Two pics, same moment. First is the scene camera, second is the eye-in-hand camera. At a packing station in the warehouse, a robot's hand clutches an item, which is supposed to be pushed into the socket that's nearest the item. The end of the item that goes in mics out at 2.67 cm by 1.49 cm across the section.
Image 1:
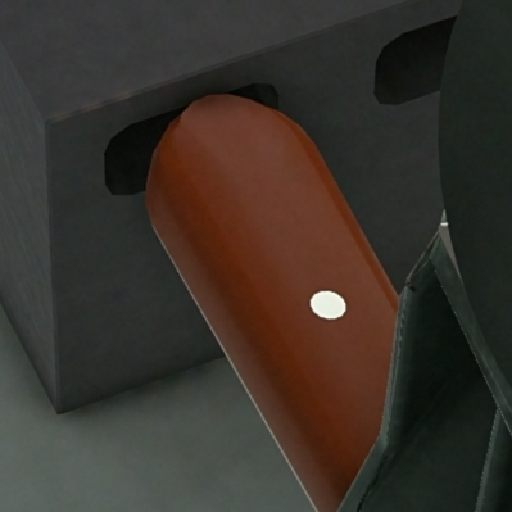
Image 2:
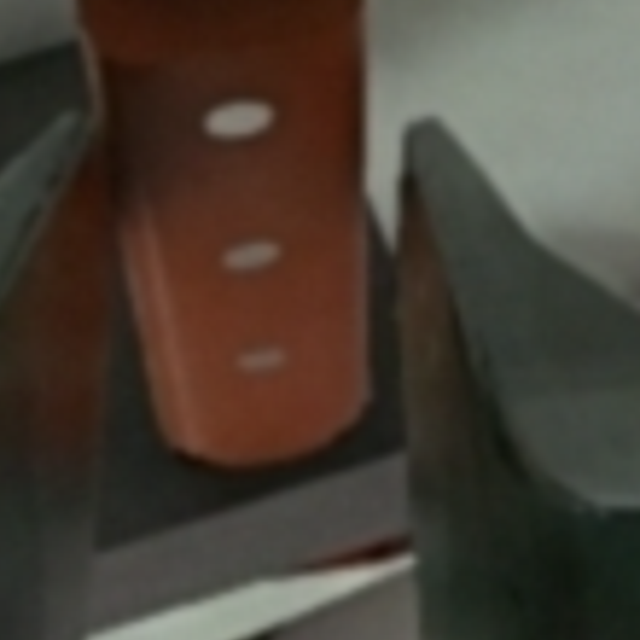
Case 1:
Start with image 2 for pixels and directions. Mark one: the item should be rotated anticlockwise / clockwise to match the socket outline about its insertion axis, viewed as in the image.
anticlockwise
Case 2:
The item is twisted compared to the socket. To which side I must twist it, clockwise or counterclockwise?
Counterclockwise
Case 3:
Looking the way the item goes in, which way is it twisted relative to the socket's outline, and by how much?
Clockwise, 9°
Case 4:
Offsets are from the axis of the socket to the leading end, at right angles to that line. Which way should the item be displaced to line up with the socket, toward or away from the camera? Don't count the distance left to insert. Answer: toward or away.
away
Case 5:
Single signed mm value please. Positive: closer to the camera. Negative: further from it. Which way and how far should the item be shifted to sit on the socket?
-3.6
